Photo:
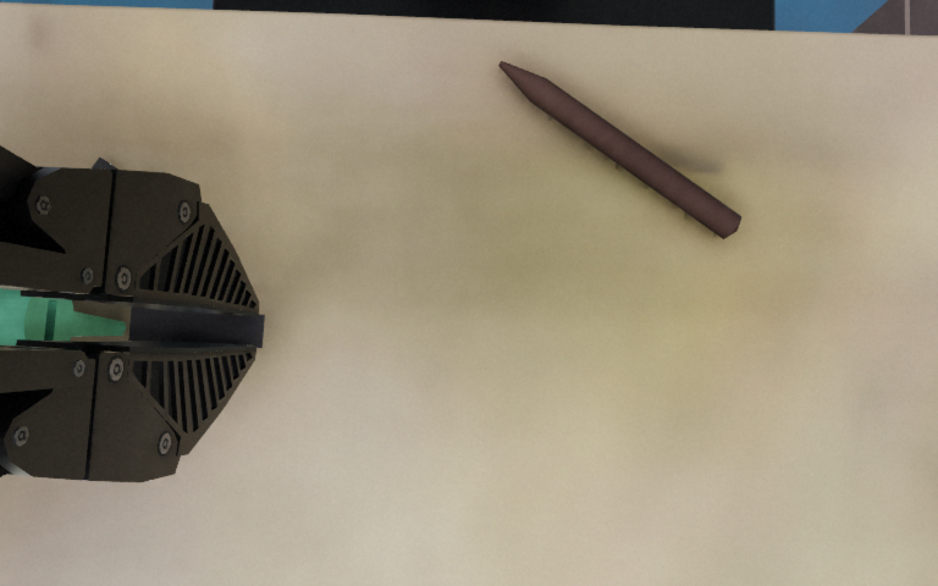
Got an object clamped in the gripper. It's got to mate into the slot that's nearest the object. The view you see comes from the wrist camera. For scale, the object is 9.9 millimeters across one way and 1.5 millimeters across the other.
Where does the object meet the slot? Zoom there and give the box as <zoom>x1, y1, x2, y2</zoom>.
<zoom>0, 200, 340, 540</zoom>
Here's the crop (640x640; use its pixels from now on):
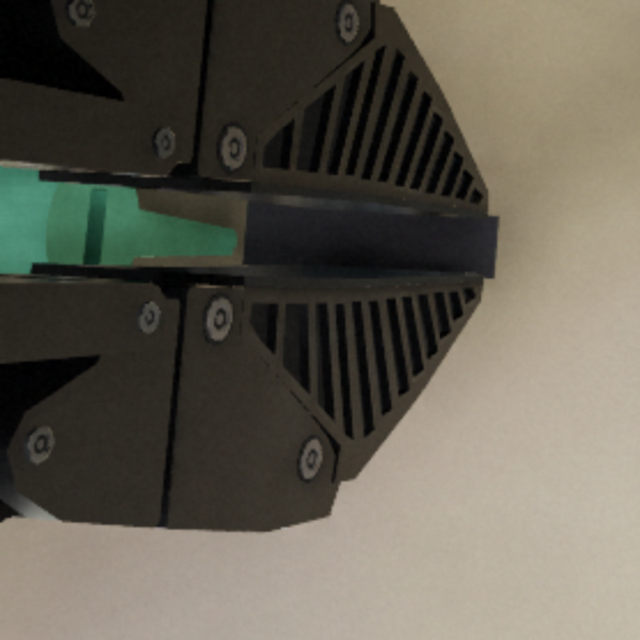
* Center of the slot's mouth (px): (95, 229)
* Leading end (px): (246, 232)
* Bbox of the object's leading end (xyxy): [241, 200, 251, 264]
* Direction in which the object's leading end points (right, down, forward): [-0.99, -0.06, -0.10]
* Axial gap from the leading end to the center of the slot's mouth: 24 mm
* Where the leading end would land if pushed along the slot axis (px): (94, 224)
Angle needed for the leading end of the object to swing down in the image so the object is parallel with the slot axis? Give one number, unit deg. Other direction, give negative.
0
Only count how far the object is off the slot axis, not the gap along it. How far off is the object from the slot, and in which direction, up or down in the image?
1 mm up
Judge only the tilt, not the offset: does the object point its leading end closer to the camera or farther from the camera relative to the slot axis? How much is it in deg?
6° closer
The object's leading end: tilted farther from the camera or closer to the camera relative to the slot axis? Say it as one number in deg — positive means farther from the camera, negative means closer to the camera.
-6
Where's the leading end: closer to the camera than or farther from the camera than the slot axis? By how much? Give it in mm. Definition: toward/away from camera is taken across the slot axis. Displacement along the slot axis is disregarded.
0 mm
